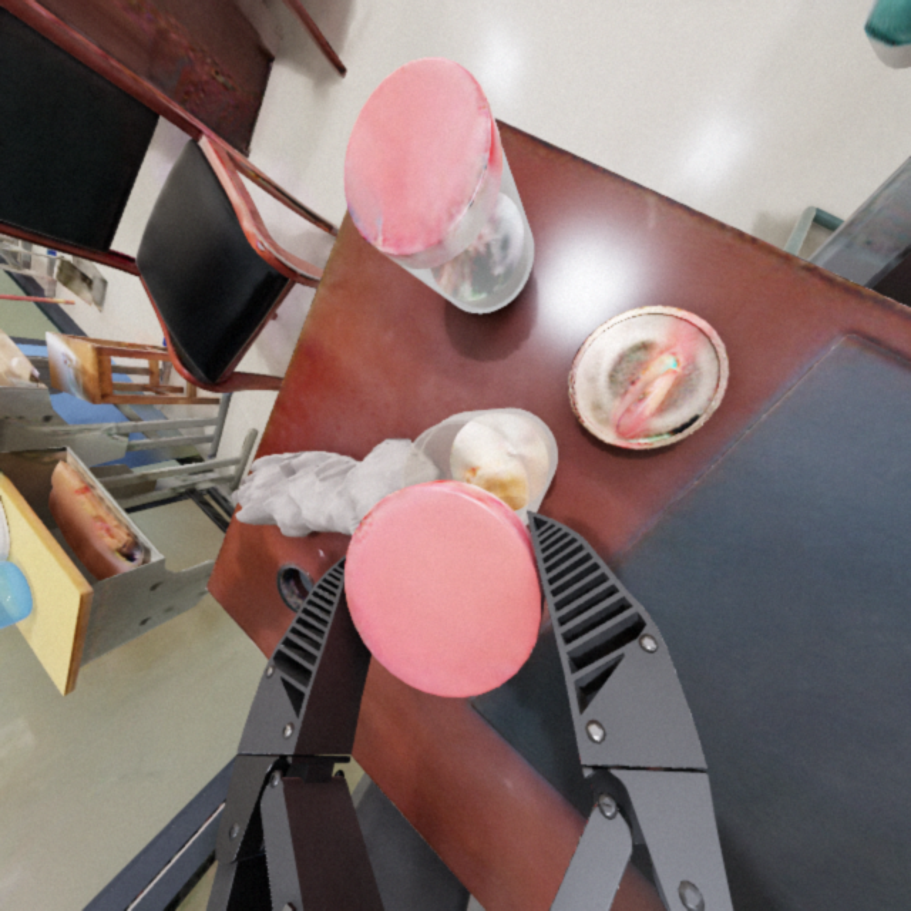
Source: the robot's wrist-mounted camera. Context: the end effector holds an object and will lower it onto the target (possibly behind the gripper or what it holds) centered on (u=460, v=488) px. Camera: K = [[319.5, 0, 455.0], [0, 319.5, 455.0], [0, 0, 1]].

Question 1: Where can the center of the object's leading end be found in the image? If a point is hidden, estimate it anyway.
(447, 574)

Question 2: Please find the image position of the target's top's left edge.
(400, 482)

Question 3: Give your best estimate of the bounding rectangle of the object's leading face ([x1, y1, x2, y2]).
[366, 480, 545, 668]

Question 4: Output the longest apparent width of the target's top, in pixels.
138

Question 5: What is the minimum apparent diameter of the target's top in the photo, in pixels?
123

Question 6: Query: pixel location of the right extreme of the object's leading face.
(545, 592)

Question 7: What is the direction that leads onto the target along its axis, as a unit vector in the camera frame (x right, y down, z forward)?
[0.38, -0.16, 0.91]

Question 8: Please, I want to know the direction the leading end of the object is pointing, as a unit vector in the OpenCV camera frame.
[0.32, -0.02, 0.95]

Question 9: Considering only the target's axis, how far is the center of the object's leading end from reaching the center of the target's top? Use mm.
31.6 mm

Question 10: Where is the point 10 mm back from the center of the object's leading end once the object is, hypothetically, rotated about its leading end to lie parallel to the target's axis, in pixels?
(436, 588)

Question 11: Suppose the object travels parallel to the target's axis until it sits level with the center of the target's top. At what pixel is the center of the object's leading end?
(474, 541)

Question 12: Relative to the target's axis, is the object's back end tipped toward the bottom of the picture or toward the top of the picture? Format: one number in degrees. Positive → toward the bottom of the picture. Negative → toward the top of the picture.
-8

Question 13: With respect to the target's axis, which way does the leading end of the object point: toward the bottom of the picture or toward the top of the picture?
Down

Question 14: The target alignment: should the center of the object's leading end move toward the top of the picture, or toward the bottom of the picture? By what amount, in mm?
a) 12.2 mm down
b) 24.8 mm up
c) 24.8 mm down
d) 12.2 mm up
b

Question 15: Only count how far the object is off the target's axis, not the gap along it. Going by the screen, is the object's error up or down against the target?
The error is down on the screen.

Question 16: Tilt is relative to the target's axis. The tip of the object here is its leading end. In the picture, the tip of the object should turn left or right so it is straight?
right

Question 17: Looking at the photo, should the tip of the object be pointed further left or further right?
It should be pointed further right.

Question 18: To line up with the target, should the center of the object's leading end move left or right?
Left

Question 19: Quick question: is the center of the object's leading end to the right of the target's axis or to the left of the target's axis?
Right
